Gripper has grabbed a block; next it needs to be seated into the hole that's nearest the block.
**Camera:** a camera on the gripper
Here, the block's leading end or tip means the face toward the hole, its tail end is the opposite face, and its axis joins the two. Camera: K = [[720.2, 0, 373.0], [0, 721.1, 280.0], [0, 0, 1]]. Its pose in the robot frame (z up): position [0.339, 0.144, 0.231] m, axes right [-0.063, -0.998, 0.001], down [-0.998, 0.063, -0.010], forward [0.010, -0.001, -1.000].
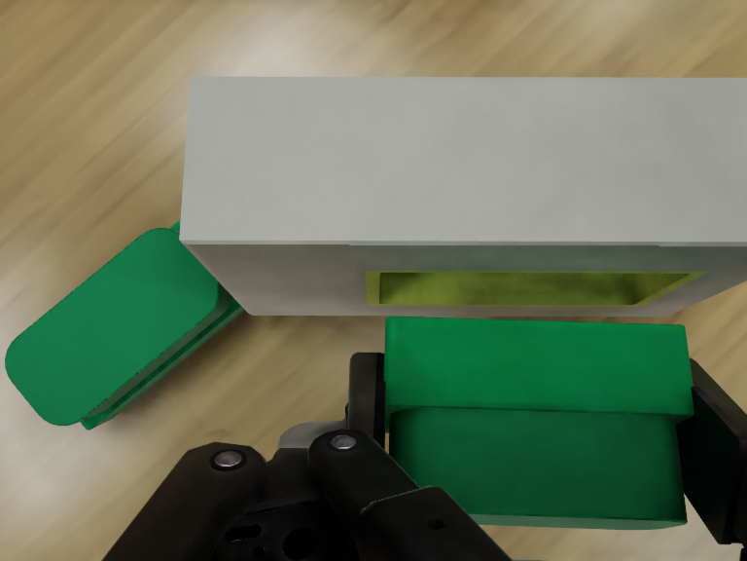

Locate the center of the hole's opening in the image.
(519, 290)
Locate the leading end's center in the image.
(521, 342)
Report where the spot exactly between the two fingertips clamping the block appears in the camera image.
(517, 388)
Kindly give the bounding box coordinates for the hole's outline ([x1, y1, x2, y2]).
[379, 272, 691, 305]
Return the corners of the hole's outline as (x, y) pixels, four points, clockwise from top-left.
(380, 272), (691, 273), (634, 305), (379, 304)
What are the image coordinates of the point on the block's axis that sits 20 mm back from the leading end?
(525, 430)
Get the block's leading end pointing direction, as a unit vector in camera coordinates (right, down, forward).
[0.03, -0.92, 0.38]
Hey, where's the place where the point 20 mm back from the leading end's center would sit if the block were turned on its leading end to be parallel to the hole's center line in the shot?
(525, 431)
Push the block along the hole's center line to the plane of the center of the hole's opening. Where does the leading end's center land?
(519, 286)
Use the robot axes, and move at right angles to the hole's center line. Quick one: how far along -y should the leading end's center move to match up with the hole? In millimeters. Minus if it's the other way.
0.8
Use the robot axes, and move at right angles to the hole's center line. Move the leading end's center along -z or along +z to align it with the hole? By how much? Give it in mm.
4.3 mm -z
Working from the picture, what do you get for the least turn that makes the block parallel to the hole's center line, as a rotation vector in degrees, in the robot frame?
[0, -9, 2]
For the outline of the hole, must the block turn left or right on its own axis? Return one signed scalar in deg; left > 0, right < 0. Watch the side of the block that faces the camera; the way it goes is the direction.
-1
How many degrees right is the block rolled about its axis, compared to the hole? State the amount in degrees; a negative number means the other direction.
-1
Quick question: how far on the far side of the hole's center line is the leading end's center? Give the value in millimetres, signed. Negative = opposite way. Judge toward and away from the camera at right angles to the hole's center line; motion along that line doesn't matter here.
-4.5
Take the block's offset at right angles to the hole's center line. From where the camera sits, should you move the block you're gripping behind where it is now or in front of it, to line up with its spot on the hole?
Behind
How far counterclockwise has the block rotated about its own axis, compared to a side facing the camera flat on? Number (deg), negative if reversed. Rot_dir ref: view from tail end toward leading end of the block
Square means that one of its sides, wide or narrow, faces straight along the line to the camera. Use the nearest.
-11
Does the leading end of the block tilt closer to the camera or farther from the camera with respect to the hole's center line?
Farther
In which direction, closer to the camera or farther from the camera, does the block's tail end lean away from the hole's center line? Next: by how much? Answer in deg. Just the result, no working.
10 degrees closer
